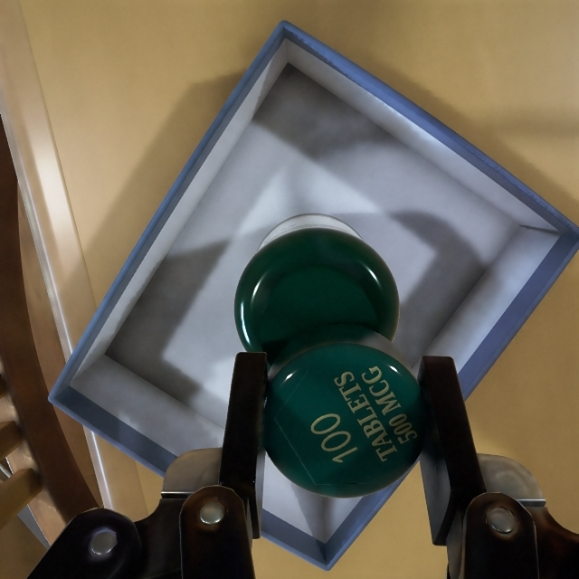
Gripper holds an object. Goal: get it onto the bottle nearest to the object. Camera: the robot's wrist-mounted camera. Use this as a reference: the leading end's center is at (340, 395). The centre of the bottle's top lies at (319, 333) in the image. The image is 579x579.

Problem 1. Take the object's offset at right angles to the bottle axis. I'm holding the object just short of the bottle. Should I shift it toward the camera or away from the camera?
I should shift it toward the camera.

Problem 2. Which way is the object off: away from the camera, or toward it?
away
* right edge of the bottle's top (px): (378, 324)
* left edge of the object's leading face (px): (266, 404)
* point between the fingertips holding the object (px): (341, 378)
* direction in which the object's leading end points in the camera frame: [0.04, -0.24, 0.97]
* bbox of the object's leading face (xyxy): [265, 323, 415, 462]
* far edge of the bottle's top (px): (327, 389)
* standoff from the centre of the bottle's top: 1.3 mm
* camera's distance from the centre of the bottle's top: 15.1 cm
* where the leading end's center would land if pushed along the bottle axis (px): (339, 393)

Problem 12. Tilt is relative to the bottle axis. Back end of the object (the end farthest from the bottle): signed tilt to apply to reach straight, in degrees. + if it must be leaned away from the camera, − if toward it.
-3°

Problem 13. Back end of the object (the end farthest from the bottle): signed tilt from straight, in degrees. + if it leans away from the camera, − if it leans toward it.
3°
